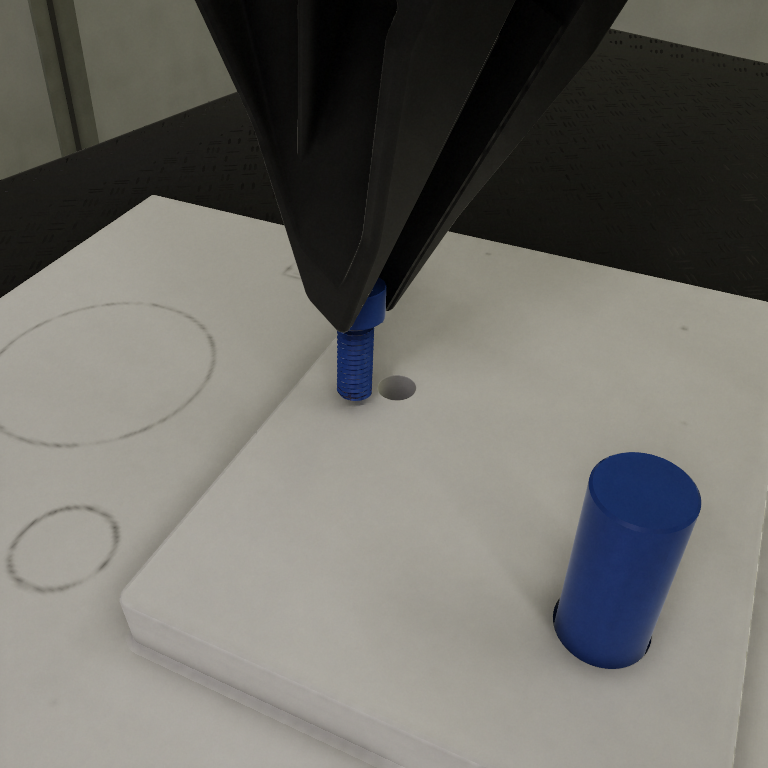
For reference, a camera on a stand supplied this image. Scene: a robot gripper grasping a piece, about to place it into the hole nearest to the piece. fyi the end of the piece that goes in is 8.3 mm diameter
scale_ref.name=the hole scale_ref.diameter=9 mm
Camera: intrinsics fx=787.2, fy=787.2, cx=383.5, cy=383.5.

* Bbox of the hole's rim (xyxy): [378, 375, 415, 399]
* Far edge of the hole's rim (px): [396, 375]
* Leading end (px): [354, 391]

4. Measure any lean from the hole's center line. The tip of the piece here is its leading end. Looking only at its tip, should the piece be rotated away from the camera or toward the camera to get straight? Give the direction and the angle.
Away from the camera, 5°

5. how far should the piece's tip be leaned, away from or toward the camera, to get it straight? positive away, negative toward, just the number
+5°
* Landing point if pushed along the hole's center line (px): [354, 397]
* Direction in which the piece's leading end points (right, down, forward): [-0.03, 0.82, 0.57]
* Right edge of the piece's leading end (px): [372, 391]

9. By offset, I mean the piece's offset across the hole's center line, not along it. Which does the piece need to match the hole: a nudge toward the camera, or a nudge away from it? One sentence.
It needs a nudge away from the camera.

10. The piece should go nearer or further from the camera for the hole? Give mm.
Further, 3.5 mm.
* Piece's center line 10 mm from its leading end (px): [354, 355]

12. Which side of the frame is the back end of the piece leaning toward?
Right

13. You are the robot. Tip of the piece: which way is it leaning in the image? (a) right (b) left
b
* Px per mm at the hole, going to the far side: 2.7
